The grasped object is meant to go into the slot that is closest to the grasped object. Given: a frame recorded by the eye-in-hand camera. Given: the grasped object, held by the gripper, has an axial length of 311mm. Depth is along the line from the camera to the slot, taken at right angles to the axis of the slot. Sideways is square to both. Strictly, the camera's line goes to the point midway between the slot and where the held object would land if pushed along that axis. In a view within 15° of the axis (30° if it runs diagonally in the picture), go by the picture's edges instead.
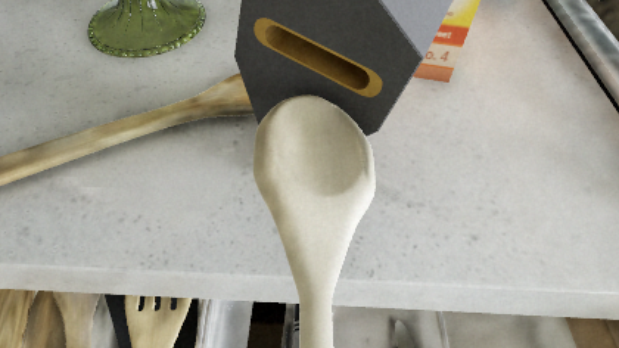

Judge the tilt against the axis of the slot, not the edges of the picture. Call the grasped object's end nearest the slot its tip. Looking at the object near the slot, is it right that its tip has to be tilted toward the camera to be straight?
Yes

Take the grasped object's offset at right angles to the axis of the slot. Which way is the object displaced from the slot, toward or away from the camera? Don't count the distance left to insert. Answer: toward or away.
away

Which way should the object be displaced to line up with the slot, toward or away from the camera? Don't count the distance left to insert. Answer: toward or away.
toward

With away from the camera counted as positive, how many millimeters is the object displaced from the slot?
20.4 mm

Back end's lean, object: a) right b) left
a

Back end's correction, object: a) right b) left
b

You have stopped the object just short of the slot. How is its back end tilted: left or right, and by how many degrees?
Right, 22.1°
